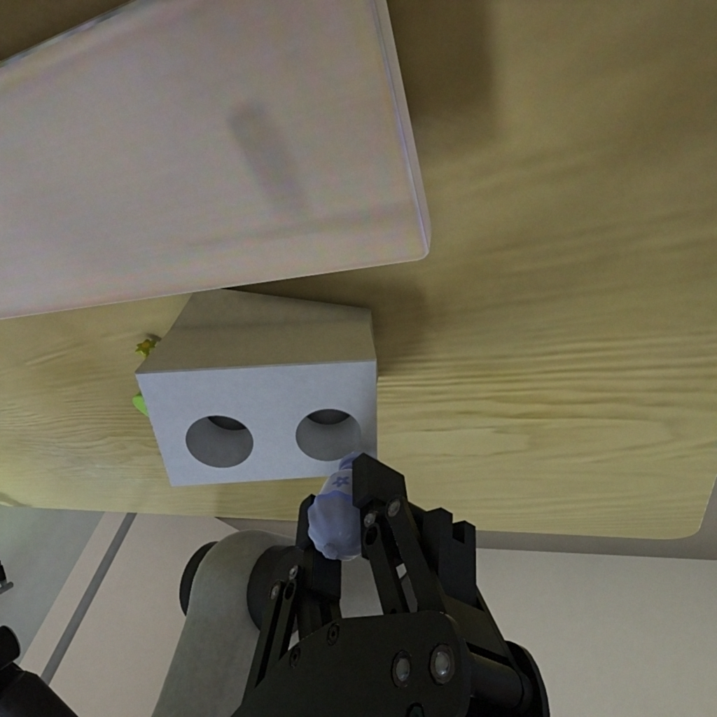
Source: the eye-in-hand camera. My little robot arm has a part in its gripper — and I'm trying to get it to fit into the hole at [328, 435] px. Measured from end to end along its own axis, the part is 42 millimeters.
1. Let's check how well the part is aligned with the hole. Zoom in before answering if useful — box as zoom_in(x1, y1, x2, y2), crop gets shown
zoom_in(260, 350, 500, 590)
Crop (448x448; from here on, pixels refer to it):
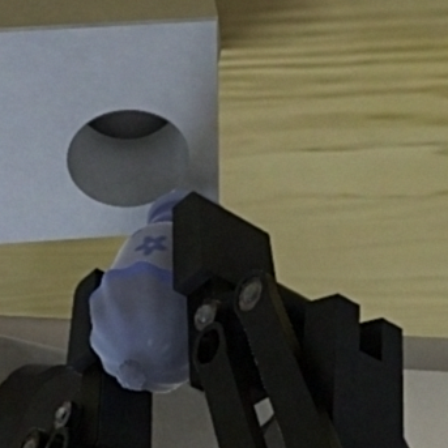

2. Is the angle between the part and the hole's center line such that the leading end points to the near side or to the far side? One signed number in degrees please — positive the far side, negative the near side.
7

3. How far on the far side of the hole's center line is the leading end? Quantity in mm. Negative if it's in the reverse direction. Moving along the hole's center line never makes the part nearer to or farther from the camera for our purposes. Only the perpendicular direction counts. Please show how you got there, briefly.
Leading end at [192, 230], hole at [128, 160]
Gap along the axis ≈ 11.7 mm
Pushed straight in, it lands at [188, 193]
Its miss has a component of 36.5 px to the far side
Scale that way ≈ 3.57 px/mm
Offset = 36.5 / 3.57 = 10.2 mm
Final answer: 10.2
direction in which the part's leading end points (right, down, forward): [0.26, -0.35, 0.90]
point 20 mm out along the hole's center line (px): [128, 225]
